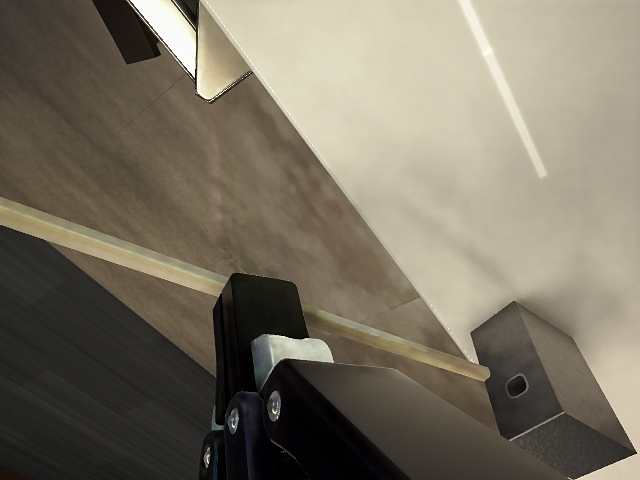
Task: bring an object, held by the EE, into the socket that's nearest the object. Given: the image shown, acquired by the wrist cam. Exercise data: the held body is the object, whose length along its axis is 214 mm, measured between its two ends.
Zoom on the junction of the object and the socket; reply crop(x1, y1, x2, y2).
crop(430, 290, 570, 430)
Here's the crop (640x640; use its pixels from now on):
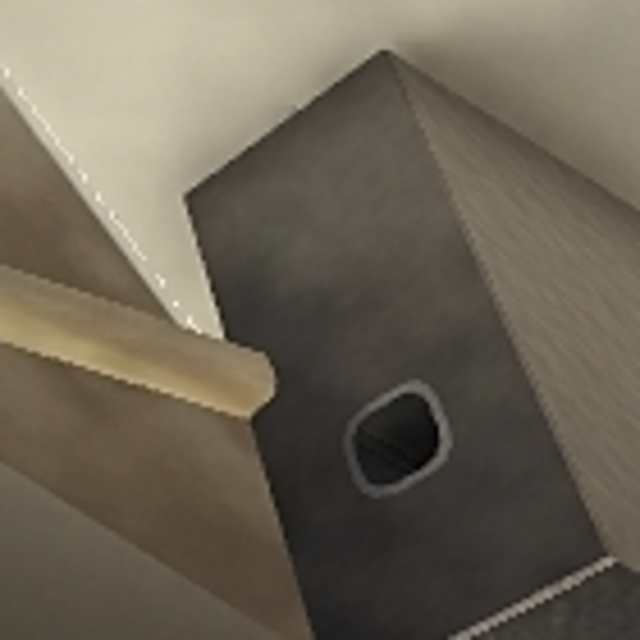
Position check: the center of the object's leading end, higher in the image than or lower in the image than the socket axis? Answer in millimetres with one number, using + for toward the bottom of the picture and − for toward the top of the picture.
+1.9
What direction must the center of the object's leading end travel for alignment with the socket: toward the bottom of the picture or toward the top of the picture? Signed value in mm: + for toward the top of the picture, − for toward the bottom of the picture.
+1.9
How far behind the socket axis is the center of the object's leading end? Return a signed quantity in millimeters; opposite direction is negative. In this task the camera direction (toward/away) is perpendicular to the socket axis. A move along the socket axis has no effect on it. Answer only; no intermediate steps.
-0.4
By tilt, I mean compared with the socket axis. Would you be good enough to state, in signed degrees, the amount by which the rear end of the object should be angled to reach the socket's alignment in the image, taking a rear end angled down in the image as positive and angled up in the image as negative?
-8.1°
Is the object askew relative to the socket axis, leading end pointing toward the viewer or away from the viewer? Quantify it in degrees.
2.4° away
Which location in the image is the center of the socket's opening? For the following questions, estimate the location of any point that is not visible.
(395, 439)
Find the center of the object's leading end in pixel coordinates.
(250, 384)
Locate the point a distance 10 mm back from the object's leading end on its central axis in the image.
(157, 353)
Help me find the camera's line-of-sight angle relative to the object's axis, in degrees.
45.9
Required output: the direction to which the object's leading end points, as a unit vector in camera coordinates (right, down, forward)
[0.88, 0.36, 0.31]
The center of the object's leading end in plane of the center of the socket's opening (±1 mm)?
No
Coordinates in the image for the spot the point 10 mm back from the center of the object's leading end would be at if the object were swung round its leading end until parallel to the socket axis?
(161, 335)
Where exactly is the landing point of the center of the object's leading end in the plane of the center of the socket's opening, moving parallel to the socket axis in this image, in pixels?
(389, 461)
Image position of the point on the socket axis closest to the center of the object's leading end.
(257, 362)
